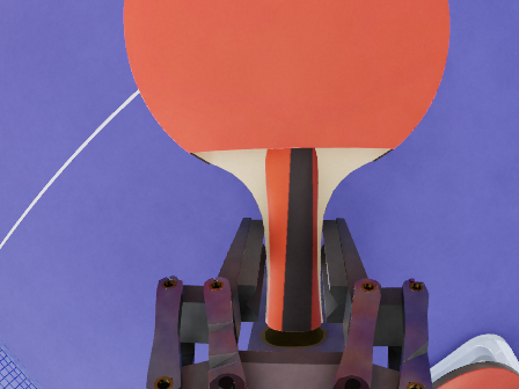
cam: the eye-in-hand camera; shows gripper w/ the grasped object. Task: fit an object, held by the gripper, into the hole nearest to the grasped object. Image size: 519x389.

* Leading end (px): (294, 320)
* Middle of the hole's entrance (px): (294, 334)
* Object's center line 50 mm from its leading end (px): (293, 245)
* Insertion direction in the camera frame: [0.06, 0.93, 0.37]
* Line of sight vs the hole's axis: 56°
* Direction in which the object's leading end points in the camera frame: [0.05, 0.89, 0.46]
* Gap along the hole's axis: 10 mm
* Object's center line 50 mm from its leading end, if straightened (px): (291, 242)
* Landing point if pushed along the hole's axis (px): (294, 334)
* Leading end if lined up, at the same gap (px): (293, 320)
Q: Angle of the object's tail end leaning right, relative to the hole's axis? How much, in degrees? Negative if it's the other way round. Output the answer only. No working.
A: 1
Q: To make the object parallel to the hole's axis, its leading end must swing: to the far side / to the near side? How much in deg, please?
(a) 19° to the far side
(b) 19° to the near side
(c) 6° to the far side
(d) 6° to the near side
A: d
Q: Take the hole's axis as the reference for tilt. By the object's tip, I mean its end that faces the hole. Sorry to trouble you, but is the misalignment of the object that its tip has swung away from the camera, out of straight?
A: Yes
